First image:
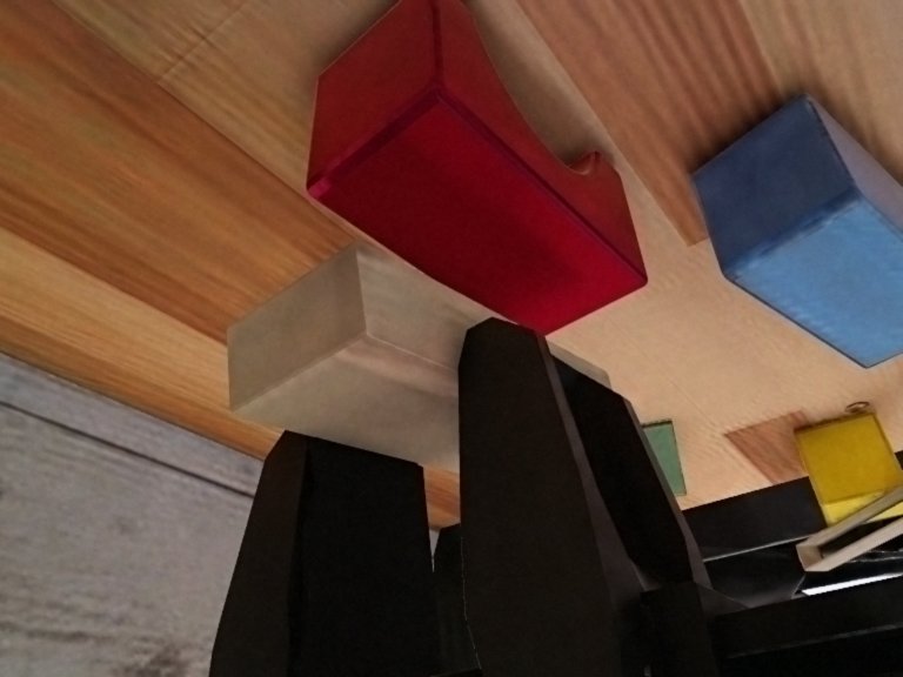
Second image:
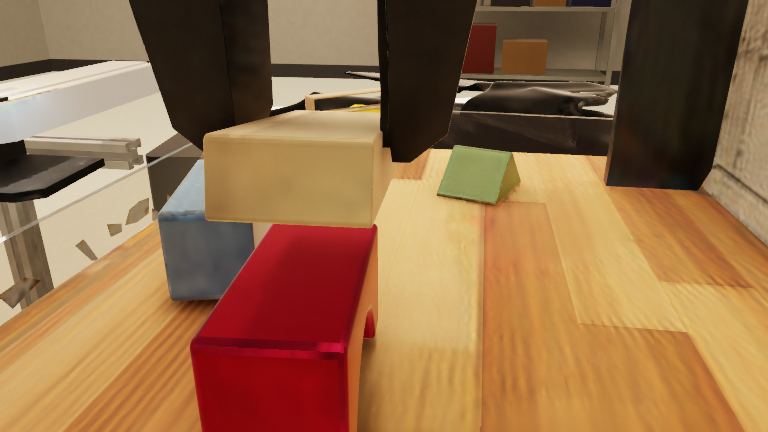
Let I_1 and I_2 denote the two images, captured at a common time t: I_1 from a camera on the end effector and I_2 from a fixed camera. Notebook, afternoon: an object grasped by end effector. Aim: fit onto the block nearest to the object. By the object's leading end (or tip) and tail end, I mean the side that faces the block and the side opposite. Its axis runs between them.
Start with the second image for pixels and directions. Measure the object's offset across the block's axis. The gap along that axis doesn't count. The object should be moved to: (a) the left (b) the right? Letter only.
a
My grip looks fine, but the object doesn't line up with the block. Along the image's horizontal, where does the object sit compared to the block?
To the right of it.
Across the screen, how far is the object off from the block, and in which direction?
6 mm to the right
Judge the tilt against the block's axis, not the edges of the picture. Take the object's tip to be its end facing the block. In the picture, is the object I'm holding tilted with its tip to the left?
Yes
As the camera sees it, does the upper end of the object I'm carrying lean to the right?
Yes
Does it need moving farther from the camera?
Yes.
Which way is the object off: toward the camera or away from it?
Toward the camera, 8 mm.
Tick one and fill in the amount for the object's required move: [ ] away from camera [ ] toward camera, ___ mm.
Away from camera, 8 mm
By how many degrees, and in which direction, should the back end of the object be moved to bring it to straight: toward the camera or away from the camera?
7°, toward the camera
